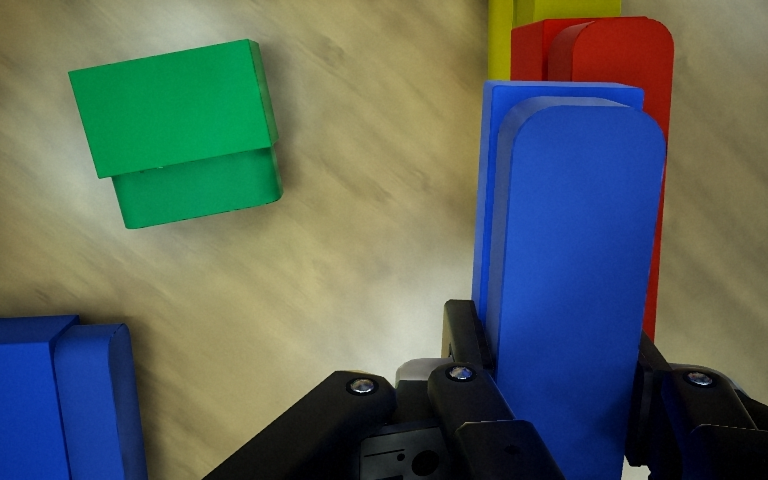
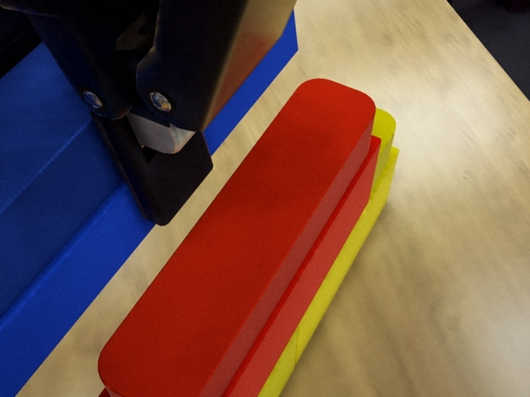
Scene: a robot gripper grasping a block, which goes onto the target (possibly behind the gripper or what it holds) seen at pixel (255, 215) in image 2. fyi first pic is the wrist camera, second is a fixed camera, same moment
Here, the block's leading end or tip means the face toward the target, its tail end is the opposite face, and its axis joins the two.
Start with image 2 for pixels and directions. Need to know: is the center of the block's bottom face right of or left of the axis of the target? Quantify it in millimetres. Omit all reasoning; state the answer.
left, 32.8 mm
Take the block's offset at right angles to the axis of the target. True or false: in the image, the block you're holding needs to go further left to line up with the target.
False
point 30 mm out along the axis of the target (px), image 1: [662, 277]
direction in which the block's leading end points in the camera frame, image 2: [0.13, 0.60, 0.79]
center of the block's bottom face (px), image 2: [129, 179]
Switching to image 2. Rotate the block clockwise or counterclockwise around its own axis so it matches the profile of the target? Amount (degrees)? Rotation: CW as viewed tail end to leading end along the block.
counterclockwise, 3 degrees
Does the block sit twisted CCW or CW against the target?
It sits twisted 3° CW.
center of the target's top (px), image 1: [613, 247]
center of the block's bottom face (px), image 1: [529, 331]
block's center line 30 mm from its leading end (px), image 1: [552, 389]
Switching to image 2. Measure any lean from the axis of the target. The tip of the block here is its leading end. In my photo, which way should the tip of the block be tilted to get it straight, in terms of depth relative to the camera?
Away from the camera
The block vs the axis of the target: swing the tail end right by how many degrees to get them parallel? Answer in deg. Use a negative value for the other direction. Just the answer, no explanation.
7
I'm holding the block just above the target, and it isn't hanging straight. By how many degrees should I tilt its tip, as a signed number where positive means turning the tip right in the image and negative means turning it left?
-7°
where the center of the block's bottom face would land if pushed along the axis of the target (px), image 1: [512, 308]
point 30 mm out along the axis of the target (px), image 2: [253, 147]
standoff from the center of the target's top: 18.1 mm
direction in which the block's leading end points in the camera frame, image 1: [0.04, -0.29, 0.96]
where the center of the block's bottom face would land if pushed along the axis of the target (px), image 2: [140, 218]
